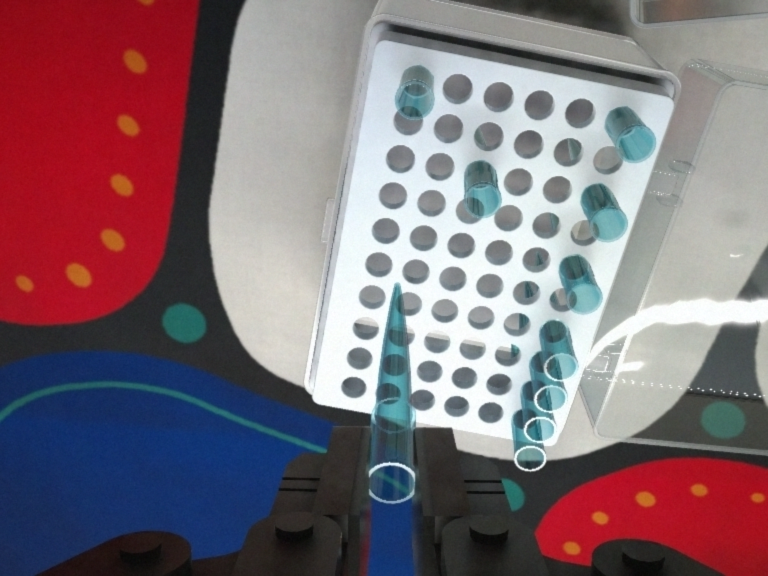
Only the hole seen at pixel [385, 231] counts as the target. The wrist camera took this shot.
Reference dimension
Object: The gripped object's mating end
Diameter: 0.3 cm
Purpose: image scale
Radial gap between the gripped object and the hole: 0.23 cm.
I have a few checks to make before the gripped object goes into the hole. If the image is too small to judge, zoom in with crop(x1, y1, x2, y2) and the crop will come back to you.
crop(310, 190, 490, 370)
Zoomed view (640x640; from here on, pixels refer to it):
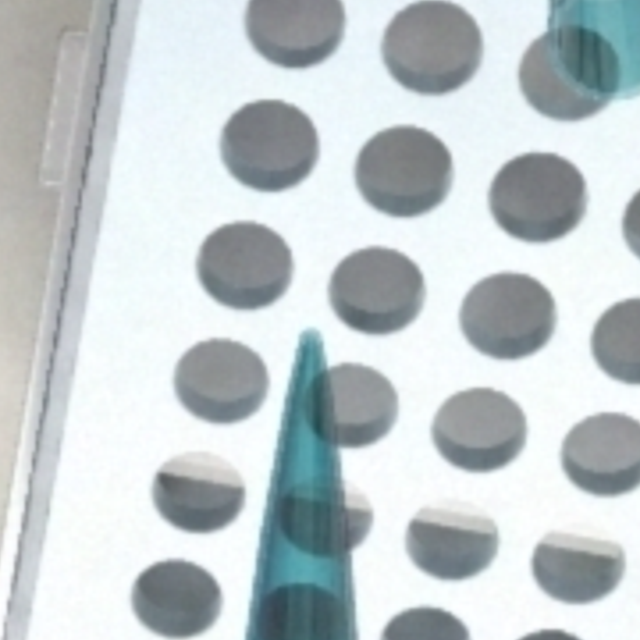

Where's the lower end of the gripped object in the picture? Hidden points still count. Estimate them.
(310, 337)

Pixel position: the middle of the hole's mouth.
(269, 145)

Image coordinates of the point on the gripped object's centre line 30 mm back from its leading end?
(303, 576)

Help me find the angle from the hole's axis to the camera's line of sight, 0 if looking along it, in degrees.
24°

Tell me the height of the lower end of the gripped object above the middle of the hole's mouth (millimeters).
32.3 mm

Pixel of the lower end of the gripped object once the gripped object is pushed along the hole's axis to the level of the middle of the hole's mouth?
(327, 145)

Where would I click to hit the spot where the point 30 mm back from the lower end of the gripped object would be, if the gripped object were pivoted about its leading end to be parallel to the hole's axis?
(291, 570)

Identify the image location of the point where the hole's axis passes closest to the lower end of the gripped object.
(245, 338)

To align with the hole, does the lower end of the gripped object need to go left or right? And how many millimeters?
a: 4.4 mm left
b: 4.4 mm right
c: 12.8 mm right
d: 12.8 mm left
a

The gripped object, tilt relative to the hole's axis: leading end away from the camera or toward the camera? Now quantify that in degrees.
Toward, 1°
